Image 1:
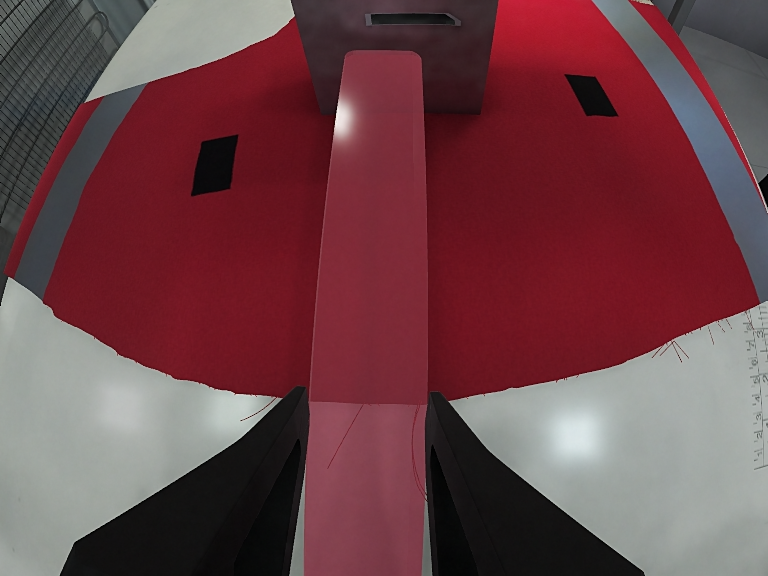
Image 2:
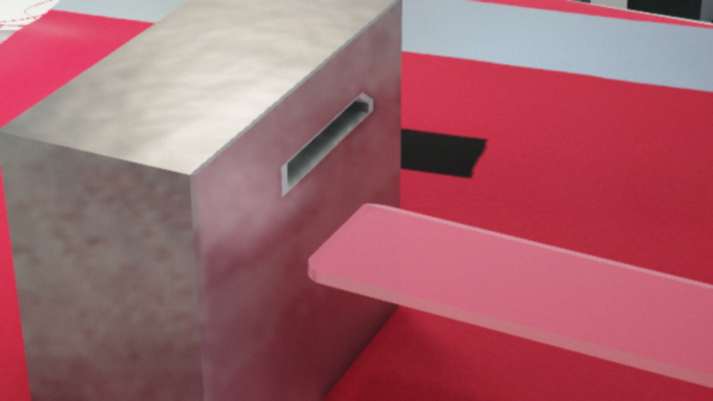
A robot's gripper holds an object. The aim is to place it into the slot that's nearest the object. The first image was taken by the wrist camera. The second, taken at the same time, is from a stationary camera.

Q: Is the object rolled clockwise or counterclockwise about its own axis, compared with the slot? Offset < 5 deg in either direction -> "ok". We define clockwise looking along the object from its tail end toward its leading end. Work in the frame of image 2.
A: ok

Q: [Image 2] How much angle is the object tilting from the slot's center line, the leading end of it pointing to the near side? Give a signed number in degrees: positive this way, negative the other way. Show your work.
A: If it were straight, the object would be seen about 68° from end-on
It's seen about 69° from end-on
Its tail end leans 69 - 68 = 1° to the far side, so its leading end points to the near side
So: 1

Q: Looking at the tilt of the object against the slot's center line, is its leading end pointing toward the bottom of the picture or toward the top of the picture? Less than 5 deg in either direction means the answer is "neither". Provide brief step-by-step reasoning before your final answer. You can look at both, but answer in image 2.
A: Leading end at (337,235)
50 mm back along its center line: (577,295)
If it were straight, that would be at (576,290)
The difference has a component of 4.8 px toward the bottom of the picture
At about 5.29 px/mm, that's 4.8 / 5.29 = 0.9 mm
Its tail end leans asin(0.9 / 50) = 1° that way, so its leading end points toward the top of the picture
So: neither

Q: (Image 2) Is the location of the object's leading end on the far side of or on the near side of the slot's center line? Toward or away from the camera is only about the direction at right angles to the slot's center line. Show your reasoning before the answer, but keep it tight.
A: Image 2: leading end at (337,235), slot at (329,137)
Image 1: leading end at (383,52), slot at (413,18)
Let g be the gap along the axis, d the offset away from image 2's camera, and s the offset downward in image 2
s ≈ 19.1 mm
In image 2 it looks 5.6 mm out along the axis: 0.92 g + 0.4 d - 0.01 s = 5.6
In image 1 it looks -13.7 mm across the axis (right is positive): 0.86 d - 0.51 s = -13.7
Solving: g = 8.3 mm, d = -4.6 mm
So: near side

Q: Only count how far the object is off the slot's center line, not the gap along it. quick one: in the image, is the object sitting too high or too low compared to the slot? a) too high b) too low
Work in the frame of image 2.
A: b

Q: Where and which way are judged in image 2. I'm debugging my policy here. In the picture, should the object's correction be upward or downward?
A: Upward
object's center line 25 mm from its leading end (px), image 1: (381,86)
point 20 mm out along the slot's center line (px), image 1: (413,41)
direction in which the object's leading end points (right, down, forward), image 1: [0.03, -0.95, 0.32]
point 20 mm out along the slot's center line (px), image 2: (419,155)
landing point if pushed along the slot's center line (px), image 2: (300,226)
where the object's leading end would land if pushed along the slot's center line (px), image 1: (384,42)

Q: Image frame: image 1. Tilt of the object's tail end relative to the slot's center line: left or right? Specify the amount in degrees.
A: right, 1 deg

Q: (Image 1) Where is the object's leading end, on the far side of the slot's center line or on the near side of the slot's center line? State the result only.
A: far side

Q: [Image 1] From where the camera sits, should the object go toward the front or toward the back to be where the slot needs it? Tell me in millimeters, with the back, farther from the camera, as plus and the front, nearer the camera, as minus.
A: -14.9 mm
